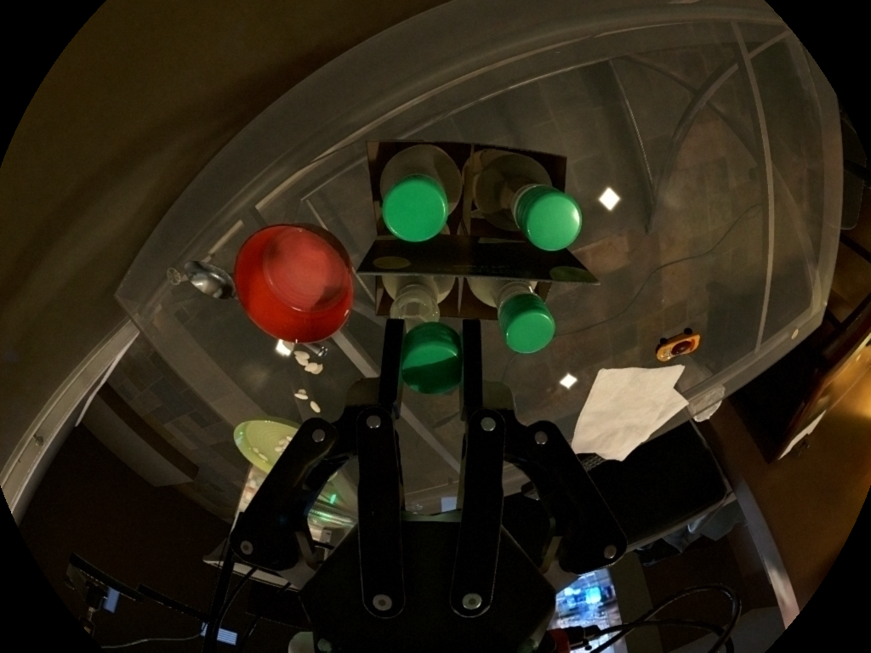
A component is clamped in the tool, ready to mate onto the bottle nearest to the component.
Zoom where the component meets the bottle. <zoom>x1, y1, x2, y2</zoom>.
<zoom>340, 260, 500, 420</zoom>
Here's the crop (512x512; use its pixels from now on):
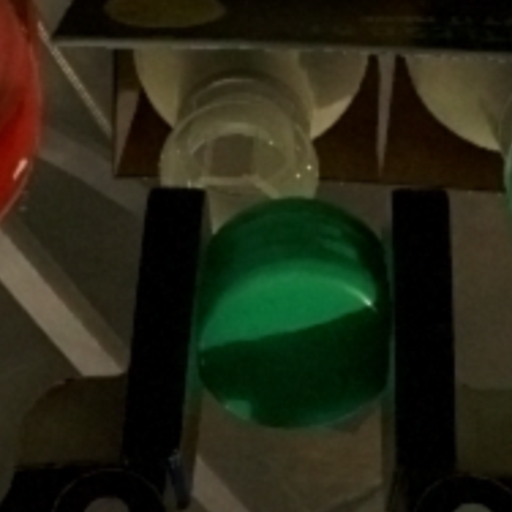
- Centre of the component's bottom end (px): [295, 278]
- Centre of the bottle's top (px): [233, 231]
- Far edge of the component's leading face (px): [290, 355]
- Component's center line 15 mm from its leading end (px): [294, 343]
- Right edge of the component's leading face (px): [390, 282]
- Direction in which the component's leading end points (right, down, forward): [-0.01, -0.47, 0.88]
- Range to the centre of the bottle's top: 14.9 cm
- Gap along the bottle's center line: 13.6 mm
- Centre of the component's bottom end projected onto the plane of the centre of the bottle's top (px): [294, 221]
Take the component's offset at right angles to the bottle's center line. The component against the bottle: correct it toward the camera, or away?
away
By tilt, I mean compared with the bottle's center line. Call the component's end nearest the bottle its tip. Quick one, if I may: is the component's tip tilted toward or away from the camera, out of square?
Away
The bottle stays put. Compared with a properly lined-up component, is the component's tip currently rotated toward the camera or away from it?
The tip is rotated 5° away from the camera.
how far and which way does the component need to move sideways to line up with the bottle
8.8 mm left
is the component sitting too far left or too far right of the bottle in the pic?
too far right
